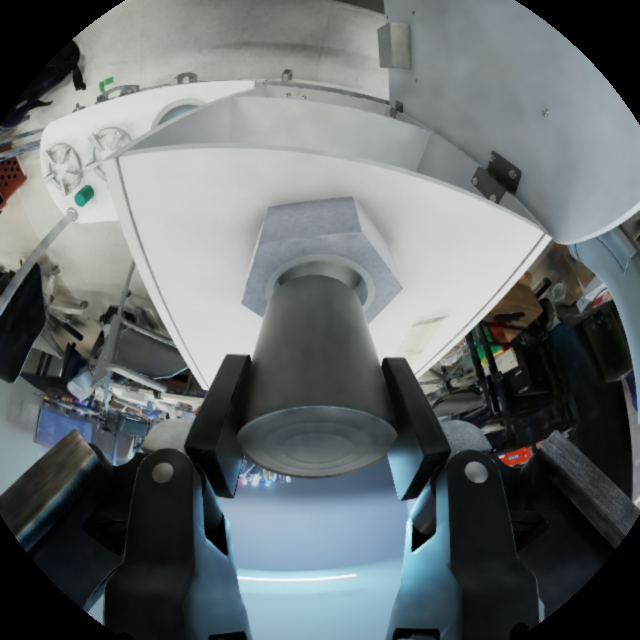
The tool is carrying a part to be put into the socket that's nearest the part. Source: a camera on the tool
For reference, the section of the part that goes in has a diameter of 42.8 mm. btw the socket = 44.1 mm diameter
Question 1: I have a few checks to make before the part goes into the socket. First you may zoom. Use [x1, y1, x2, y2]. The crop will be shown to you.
[150, 280, 440, 570]
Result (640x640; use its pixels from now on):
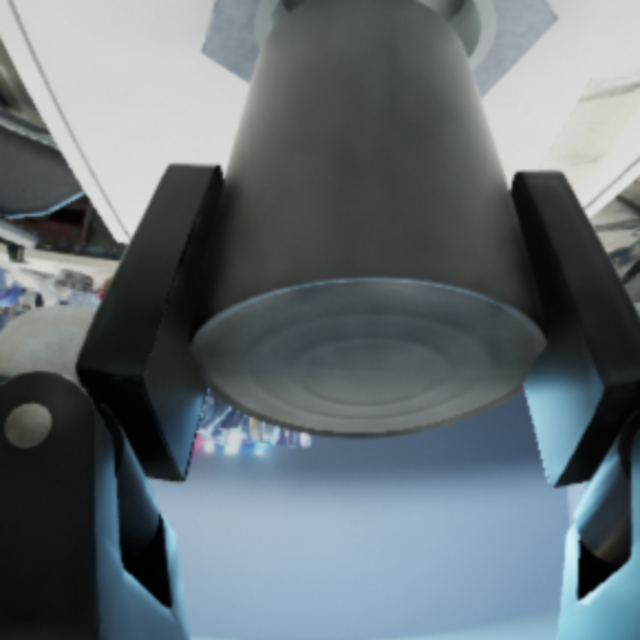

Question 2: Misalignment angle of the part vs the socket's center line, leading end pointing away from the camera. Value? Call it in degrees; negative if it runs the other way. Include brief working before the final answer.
If it were straight, the part would be seen about 54° from end-on
It's seen about 35° from end-on
Its back end leans 54 - 35 = 19° nearer to the camera, so its leading end points further from the camera
Final answer: 19

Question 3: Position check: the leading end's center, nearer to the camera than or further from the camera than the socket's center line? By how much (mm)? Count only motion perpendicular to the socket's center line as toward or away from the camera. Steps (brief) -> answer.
Leading end at (362, 83), socket at (375, 36)
Gap along the axis ≈ 11.3 mm
Pushed straight in, it lands at (362, 39)
Its miss has a component of 2.7 px further from the camera
Scale that way ≈ 3.1 px/mm
Offset = 2.7 / 3.1 = 0.9 mm
Final answer: further, 0.9 mm

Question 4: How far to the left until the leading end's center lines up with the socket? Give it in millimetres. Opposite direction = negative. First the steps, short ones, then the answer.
Leading end at (362, 83), socket at (375, 36)
Gap along the axis ≈ 11.3 mm
Pushed straight in, it lands at (362, 39)
Its miss has a component of 13.5 px to the left
Scale that way ≈ 4.78 px/mm
Offset = 13.5 / 4.78 = 2.8 mm
Final answer: -2.8

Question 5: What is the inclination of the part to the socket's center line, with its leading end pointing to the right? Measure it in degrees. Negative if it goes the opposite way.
-1

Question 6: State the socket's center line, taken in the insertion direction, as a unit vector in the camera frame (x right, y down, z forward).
[-0.02, -0.81, 0.58]

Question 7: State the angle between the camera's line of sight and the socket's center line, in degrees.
49°

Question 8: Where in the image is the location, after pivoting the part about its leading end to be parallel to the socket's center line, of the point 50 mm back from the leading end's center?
(365, 340)
